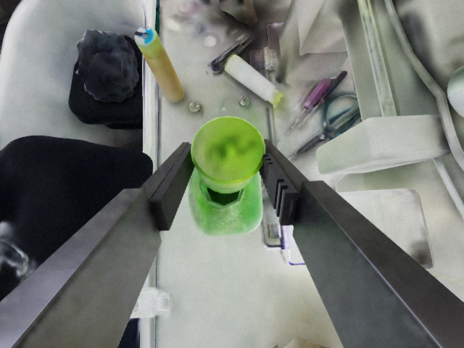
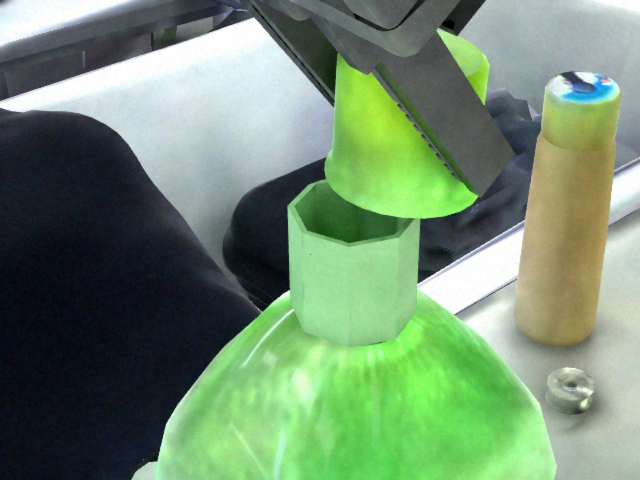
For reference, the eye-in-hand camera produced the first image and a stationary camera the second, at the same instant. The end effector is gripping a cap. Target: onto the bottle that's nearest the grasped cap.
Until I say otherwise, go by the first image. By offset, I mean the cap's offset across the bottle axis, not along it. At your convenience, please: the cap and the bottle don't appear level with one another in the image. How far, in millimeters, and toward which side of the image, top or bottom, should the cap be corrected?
Toward the bottom, 12 mm

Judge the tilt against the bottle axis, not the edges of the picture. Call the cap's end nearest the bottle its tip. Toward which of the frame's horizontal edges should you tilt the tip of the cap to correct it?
Toward the top edge

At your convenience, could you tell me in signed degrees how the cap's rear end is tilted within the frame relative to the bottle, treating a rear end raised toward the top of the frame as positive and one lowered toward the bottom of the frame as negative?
+4°

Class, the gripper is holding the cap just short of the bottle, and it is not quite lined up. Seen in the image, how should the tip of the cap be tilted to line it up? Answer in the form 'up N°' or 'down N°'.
up 4°

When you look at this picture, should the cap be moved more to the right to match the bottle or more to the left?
left

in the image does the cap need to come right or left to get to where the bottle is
left

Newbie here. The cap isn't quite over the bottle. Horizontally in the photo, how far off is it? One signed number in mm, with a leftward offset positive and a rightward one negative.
-3 mm
